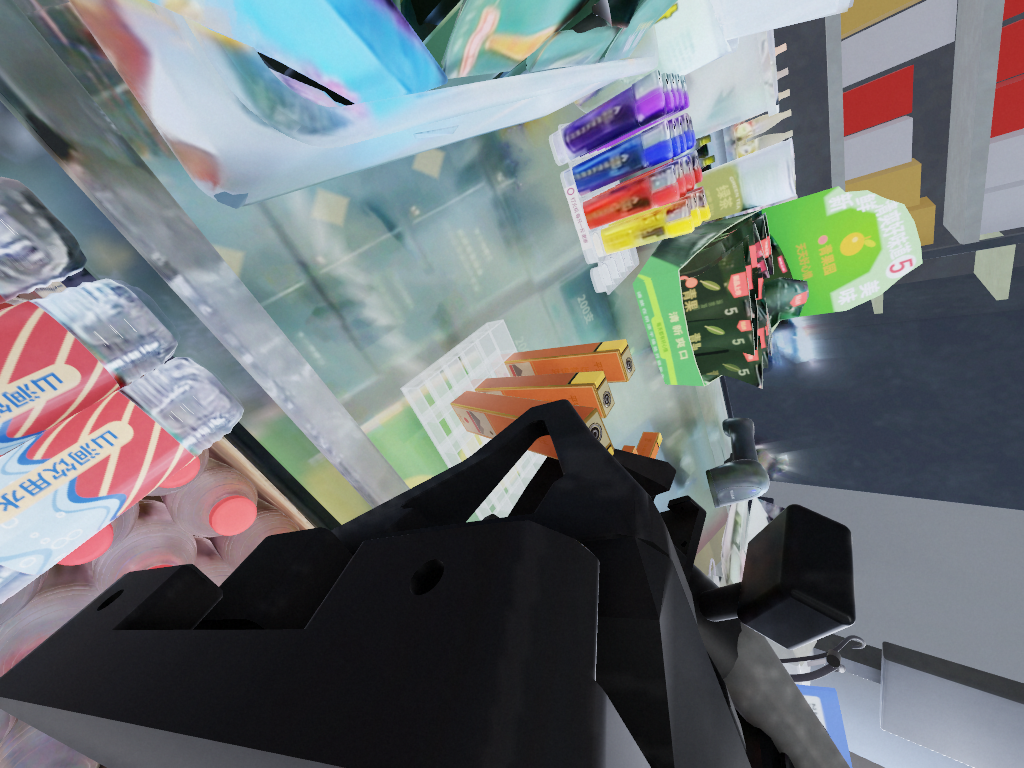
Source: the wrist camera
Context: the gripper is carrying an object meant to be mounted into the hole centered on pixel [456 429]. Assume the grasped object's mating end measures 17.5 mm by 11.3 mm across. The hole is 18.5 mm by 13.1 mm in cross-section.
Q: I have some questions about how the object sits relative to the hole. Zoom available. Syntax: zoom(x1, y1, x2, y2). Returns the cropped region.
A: zoom(420, 320, 580, 480)
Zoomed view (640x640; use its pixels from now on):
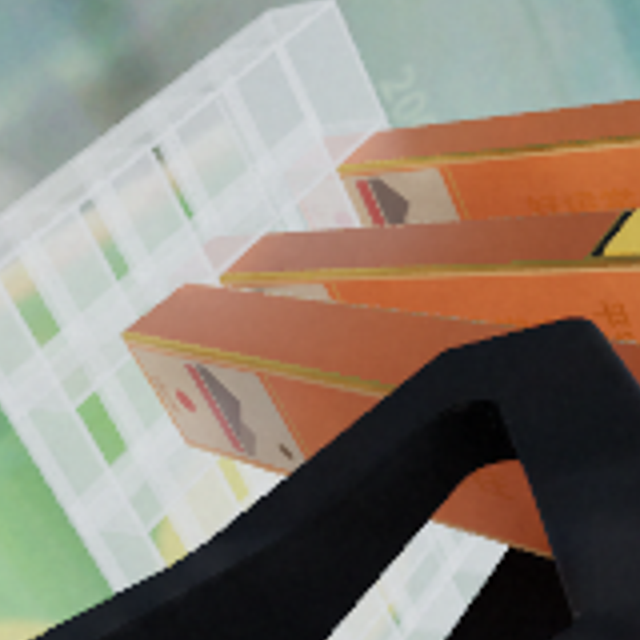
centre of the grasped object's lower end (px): (186, 363)
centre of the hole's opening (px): (146, 436)
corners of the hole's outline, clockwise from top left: (76, 409), (146, 343), (210, 460), (145, 528)
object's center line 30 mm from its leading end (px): (328, 395)
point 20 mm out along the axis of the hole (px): (259, 444)
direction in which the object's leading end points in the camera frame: [-0.60, -0.05, 0.80]
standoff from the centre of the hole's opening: 5.9 mm
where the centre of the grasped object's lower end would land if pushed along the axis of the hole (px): (154, 363)
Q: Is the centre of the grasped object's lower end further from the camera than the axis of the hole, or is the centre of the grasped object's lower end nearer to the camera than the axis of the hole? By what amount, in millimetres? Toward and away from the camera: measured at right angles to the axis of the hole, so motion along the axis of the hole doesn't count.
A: further, 0.6 mm
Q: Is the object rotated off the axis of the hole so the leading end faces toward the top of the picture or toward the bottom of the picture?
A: up
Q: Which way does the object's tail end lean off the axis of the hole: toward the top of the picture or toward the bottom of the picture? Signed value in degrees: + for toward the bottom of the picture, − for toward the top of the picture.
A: +6
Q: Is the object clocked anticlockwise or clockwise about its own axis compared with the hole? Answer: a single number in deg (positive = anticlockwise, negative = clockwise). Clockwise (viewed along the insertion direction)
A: +1
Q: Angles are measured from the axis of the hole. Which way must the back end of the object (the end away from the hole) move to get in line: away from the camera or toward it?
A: Away from the camera
